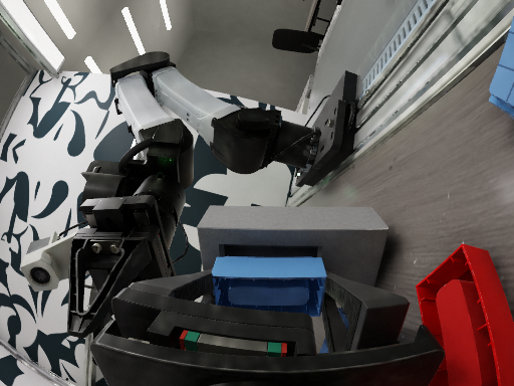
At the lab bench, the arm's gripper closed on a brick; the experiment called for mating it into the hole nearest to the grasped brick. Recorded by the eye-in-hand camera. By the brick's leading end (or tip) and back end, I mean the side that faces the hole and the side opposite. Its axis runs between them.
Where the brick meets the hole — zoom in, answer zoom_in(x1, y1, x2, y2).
zoom_in(140, 150, 360, 370)
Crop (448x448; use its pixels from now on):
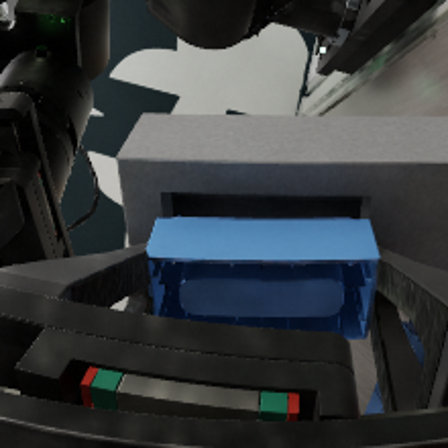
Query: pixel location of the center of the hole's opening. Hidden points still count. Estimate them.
x=265, y=239
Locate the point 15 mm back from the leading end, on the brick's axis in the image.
x=262, y=282
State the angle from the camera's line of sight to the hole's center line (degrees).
36.8
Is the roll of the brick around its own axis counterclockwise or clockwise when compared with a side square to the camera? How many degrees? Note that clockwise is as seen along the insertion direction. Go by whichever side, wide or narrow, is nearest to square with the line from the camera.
1.0° counterclockwise
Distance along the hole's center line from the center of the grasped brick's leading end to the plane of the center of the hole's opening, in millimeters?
3.6 mm
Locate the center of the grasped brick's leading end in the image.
x=262, y=251
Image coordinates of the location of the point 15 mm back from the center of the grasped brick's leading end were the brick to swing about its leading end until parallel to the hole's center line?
x=261, y=282
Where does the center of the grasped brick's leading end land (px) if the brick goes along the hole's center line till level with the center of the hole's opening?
x=263, y=244
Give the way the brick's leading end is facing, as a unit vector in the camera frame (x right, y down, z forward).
[0.06, -0.33, 0.94]
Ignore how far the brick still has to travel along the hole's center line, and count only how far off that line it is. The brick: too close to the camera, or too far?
Too far
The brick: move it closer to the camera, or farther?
Closer
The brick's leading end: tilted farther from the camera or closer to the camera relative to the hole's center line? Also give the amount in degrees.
0.7° farther
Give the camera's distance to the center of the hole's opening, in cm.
16.9 cm
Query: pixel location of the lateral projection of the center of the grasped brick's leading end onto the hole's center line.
x=264, y=246
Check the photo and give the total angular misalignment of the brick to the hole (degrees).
1.2
